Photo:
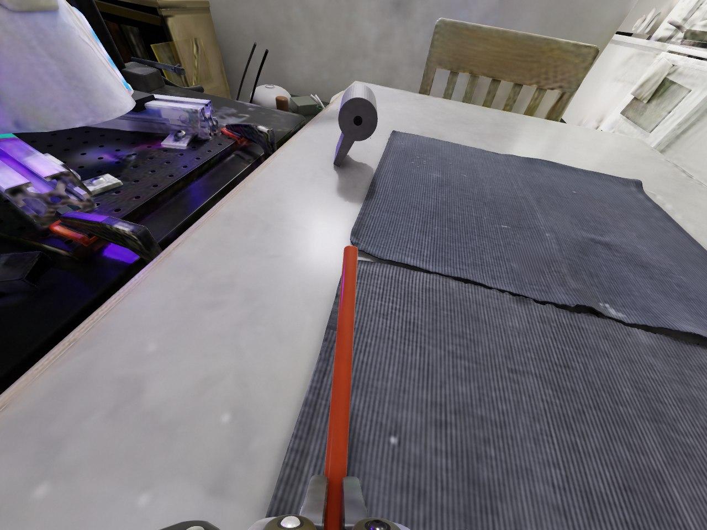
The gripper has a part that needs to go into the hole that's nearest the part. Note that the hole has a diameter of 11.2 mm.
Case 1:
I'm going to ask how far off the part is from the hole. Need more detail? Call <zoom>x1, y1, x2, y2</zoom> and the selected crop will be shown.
<zoom>200, 30, 450, 280</zoom>
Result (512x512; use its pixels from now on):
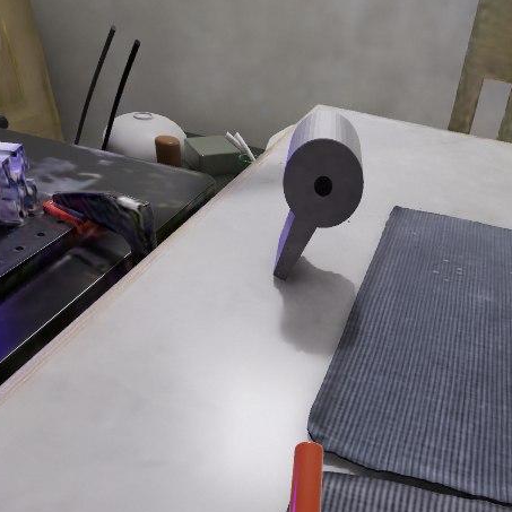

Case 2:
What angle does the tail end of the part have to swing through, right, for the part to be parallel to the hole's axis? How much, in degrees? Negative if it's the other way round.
+1

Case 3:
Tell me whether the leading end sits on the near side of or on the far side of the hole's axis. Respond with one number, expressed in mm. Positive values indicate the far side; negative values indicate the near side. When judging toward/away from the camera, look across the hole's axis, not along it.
-6

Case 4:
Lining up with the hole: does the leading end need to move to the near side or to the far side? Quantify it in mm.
far side, 6 mm

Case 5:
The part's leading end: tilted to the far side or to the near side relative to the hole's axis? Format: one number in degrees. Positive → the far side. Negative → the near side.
-10

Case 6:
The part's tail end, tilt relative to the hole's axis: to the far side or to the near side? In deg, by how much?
far side, 10 degrees

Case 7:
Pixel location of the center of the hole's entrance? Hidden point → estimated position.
(323, 186)

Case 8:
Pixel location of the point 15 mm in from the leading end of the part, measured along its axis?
(305, 494)

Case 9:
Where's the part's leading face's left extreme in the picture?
(294, 448)

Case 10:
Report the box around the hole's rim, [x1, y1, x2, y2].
[314, 175, 332, 196]

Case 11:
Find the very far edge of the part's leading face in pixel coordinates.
(308, 457)

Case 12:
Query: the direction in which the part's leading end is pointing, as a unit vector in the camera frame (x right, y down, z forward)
[0.05, -0.86, 0.50]

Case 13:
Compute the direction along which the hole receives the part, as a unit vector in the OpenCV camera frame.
[0.03, -0.76, 0.65]

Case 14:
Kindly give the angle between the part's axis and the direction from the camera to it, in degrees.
56 degrees

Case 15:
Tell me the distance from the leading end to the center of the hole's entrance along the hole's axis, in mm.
229 mm

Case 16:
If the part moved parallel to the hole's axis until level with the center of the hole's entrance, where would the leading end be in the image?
(323, 174)

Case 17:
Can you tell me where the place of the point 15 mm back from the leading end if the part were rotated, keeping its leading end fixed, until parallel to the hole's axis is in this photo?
(306, 489)

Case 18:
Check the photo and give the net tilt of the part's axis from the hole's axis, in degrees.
10 degrees
